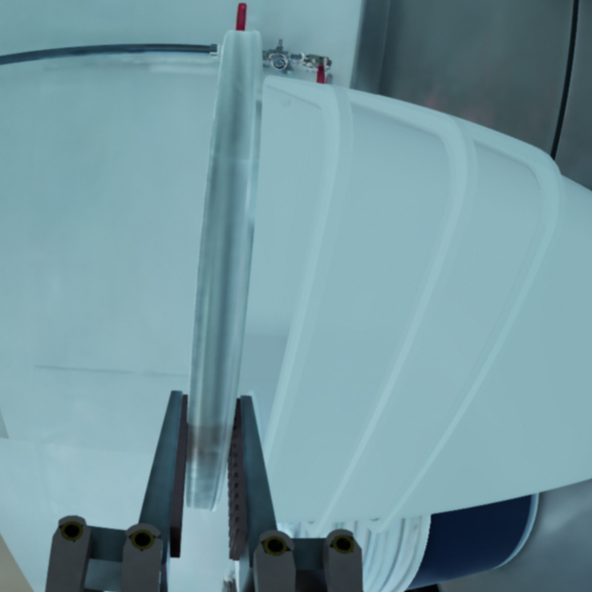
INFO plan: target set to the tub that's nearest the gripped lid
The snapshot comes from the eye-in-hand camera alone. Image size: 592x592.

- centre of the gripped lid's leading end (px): (228, 270)
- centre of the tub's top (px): (254, 275)
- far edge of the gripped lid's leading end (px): (221, 270)
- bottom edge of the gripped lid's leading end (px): (210, 479)
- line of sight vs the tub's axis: 83 degrees
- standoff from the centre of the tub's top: 16 mm
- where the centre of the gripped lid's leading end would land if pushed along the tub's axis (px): (254, 272)
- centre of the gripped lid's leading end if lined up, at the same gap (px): (228, 273)

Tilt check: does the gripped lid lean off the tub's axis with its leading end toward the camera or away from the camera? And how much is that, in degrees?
0 degrees

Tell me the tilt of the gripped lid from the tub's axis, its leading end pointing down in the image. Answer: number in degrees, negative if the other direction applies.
0

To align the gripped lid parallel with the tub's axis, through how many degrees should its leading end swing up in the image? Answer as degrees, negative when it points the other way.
0

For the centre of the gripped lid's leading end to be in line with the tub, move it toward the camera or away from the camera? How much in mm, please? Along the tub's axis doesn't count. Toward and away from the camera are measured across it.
Unclear from this view: somewhere between 16 mm toward and 6 mm away. A closer look or another angle would help.
